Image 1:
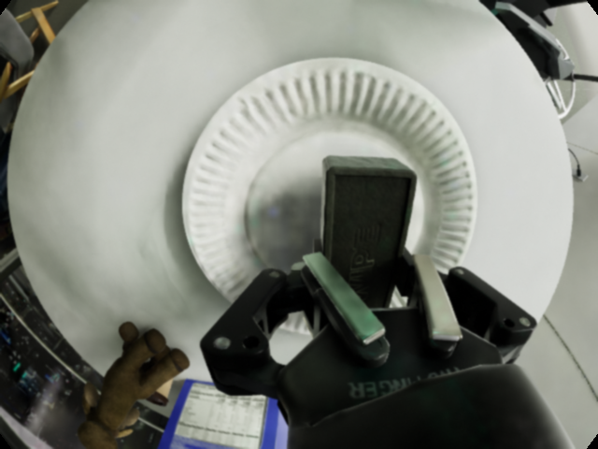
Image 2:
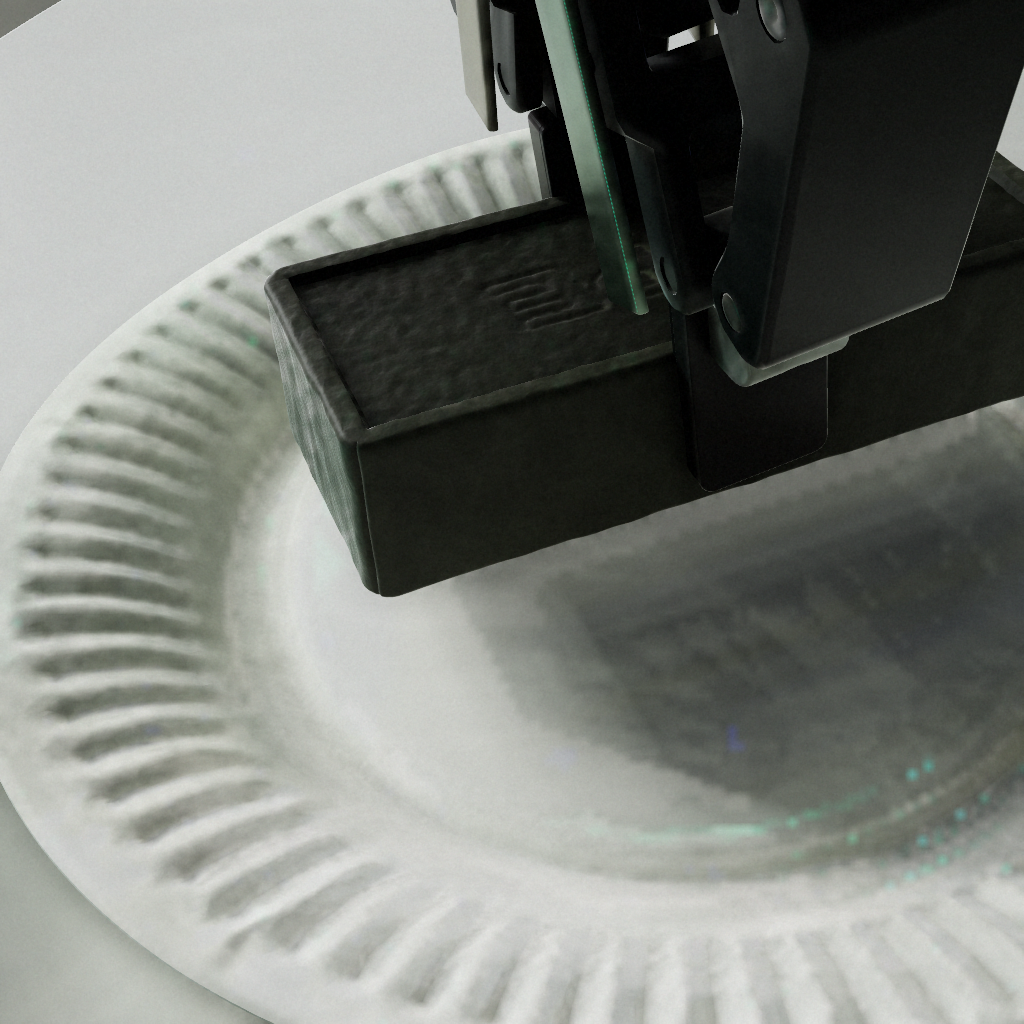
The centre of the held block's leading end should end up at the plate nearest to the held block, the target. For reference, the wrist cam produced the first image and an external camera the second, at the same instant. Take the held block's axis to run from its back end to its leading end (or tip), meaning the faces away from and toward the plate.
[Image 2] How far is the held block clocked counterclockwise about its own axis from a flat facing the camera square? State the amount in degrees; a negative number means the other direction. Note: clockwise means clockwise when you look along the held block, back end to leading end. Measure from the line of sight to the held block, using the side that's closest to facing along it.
28

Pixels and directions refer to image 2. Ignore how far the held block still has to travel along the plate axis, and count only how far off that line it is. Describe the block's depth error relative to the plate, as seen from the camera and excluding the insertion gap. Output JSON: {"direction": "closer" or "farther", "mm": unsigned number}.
{"direction": "farther", "mm": 9.7}

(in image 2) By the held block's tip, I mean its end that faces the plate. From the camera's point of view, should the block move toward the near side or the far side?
Toward the near side.
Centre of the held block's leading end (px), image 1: (354, 244)
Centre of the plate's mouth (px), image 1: (344, 230)
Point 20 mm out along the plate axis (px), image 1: (348, 245)
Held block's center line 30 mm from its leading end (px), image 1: (361, 270)
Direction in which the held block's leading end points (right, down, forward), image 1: [0.04, -0.45, 0.89]
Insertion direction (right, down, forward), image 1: [0.04, -0.45, 0.89]
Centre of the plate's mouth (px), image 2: (649, 467)
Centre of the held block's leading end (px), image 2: (673, 403)
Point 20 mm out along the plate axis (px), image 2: (650, 374)
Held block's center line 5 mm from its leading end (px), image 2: (673, 380)
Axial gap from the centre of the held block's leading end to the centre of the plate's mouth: 6.2 mm
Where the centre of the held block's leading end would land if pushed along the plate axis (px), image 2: (672, 430)
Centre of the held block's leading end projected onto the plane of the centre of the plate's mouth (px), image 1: (353, 240)
